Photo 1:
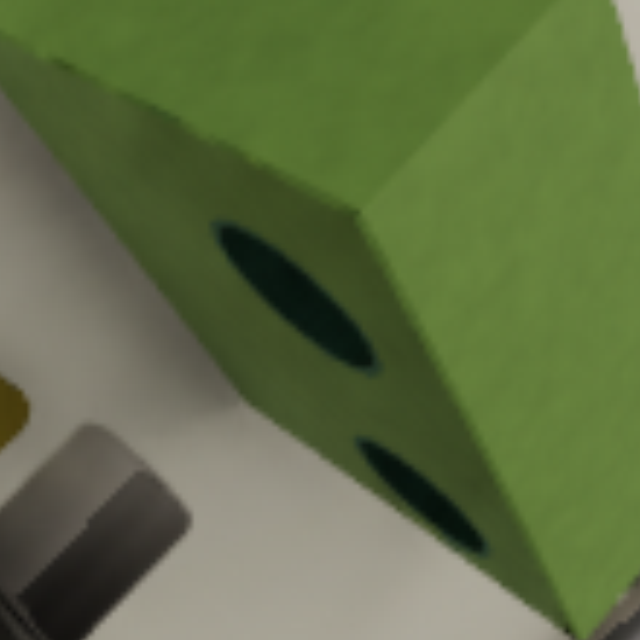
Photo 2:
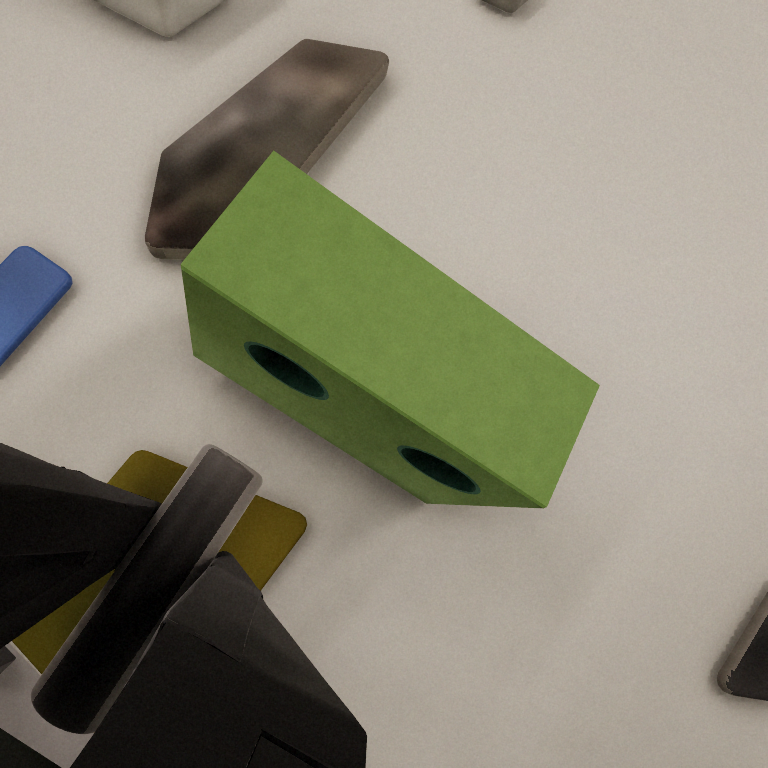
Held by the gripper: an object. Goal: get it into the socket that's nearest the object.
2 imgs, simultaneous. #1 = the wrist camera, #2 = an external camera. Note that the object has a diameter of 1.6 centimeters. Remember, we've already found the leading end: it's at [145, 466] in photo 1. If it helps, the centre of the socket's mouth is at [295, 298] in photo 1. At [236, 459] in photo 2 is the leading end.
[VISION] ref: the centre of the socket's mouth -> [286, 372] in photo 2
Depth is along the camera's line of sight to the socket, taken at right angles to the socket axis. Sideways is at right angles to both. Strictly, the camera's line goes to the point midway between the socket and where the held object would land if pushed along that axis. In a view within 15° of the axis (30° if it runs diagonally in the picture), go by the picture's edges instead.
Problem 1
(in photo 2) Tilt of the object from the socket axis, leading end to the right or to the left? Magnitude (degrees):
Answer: 0°
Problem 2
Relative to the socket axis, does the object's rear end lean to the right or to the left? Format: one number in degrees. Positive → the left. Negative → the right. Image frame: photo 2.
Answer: 0
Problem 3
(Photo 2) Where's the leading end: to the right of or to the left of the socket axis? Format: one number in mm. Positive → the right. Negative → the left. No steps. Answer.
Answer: +1.7
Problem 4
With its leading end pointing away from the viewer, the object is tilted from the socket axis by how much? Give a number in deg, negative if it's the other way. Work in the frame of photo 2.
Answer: -2
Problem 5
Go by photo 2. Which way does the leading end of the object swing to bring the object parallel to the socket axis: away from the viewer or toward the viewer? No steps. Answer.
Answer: away
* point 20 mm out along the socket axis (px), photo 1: [168, 438]
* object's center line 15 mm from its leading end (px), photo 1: [45, 569]
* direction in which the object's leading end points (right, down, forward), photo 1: [0.69, -0.72, 0.04]
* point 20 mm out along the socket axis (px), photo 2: [239, 441]
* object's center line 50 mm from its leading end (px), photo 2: [94, 669]
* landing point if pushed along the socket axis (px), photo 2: [291, 376]
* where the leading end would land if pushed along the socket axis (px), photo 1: [294, 303]
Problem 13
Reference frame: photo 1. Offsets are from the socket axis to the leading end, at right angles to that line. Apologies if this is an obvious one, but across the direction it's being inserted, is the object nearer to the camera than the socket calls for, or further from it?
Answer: further
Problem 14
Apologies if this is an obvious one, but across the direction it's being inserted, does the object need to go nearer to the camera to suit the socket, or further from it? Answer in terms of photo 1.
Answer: nearer
